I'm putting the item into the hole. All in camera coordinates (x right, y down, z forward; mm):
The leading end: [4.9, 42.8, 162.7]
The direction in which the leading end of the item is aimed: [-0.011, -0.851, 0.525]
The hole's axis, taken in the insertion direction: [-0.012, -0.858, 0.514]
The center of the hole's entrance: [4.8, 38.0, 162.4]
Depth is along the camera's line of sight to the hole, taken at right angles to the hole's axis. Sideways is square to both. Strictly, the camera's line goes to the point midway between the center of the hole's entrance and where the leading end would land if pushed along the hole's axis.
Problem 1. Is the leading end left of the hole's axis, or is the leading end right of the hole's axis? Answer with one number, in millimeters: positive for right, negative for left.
0.0

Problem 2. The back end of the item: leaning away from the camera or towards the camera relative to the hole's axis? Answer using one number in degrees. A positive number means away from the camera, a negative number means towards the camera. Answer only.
-1

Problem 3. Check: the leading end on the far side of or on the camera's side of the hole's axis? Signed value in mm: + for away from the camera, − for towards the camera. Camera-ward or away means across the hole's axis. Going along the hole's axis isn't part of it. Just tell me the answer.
2.7
